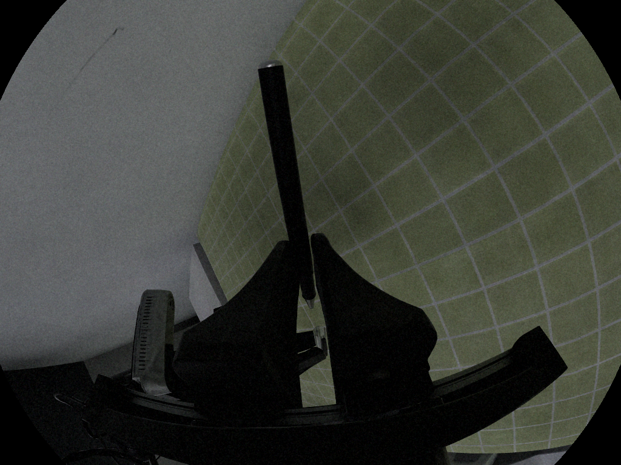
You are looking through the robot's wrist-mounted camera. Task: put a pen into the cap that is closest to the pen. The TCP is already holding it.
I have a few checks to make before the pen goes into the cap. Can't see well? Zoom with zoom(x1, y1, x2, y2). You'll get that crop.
zoom(260, 270, 360, 370)
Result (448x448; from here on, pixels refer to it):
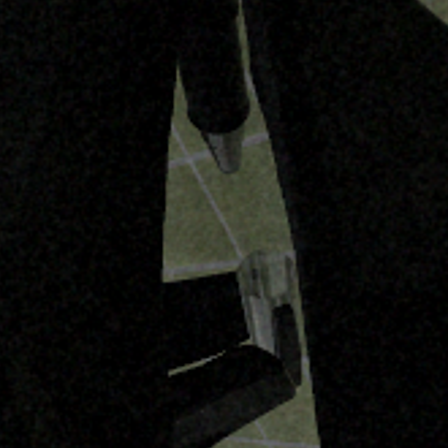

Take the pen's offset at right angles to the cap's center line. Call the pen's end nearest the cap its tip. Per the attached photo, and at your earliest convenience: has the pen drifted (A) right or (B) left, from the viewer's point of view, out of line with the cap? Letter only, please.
B

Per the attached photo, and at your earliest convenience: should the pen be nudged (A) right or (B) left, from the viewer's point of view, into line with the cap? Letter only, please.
A

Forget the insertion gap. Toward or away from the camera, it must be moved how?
Toward the camera

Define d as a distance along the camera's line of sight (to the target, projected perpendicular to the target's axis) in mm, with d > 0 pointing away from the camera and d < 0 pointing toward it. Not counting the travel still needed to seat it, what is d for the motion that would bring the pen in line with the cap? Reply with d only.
-3.9

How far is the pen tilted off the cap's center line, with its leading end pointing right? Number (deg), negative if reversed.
0
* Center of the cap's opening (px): (266, 273)
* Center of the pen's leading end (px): (229, 166)
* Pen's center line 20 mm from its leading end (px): (215, 89)
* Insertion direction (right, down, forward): [0.09, 0.75, 0.65]
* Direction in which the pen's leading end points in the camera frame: [0.10, 0.75, 0.66]
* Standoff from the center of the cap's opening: 30.9 mm
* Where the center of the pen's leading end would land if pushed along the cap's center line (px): (245, 256)
